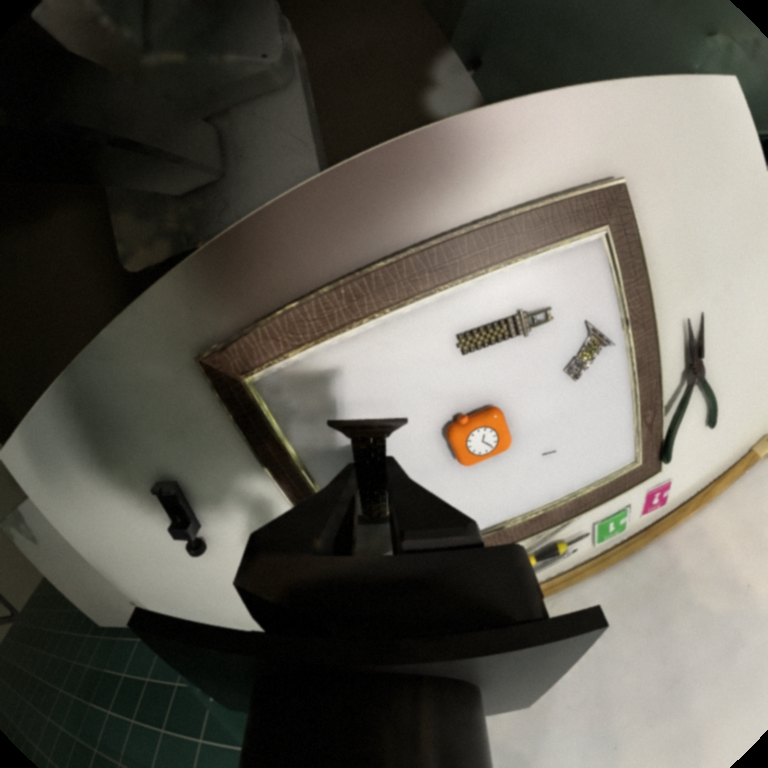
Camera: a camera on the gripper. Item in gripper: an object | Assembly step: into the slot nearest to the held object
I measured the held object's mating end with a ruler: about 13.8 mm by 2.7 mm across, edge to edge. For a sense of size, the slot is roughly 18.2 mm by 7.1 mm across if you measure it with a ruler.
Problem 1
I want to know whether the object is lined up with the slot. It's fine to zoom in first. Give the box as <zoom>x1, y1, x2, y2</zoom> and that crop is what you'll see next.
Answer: <zoom>290, 420, 430, 560</zoom>
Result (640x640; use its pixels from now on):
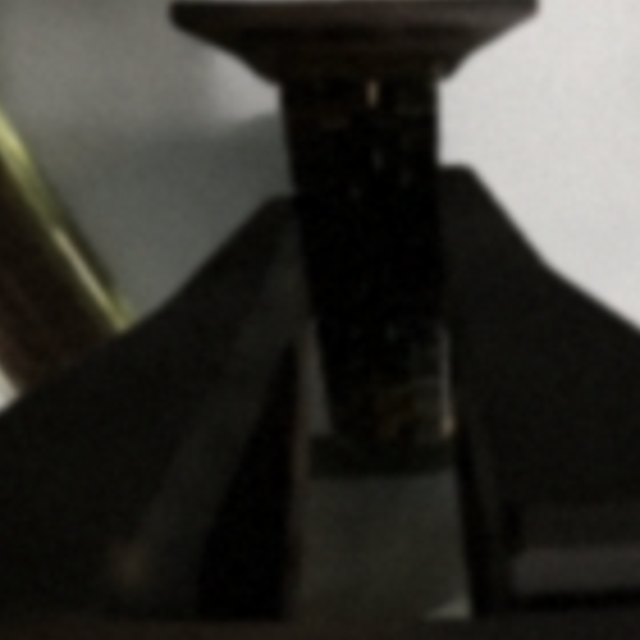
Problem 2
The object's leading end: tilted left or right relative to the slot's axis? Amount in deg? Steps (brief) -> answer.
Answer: Leading end at (389, 446)
50 mm back along its center line: (355, 48)
If it were straight, that would be at (339, 49)
The difference has a component of 15.9 px right
At about 11.07 px/mm, that's 15.9 / 11.07 = 1.4 mm
Its back end leans asin(1.4 / 50) = 2° that way, so its leading end points left
Final answer: Left, 2°
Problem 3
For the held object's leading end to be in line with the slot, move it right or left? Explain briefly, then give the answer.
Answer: Leading end at (389, 446), slot at (370, 455)
Gap along the axis ≈ 3.2 mm
Pushed straight in, it lands at (392, 466)
Its miss has a component of 20.4 px right
Scale that way ≈ 9.21 px/mm
Offset = 20.4 / 9.21 = 2.2 mm
Final answer: Left
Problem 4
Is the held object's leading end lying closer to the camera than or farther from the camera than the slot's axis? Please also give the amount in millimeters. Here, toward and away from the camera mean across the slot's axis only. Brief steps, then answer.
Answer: Leading end at (389, 446), slot at (370, 455)
Gap along the axis ≈ 3.2 mm
Pushed straight in, it lands at (392, 466)
Its miss has a component of 14.5 px closer to the camera
Scale that way ≈ 6.32 px/mm
Offset = 14.5 / 6.32 = 2.3 mm
Final answer: Closer, 2.3 mm
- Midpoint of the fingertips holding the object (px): (372, 232)
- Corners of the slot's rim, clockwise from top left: (290, 436), (453, 428), (454, 473), (285, 480)
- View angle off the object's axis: 46°
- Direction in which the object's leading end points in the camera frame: [0.05, 0.92, 0.39]
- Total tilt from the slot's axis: 2°
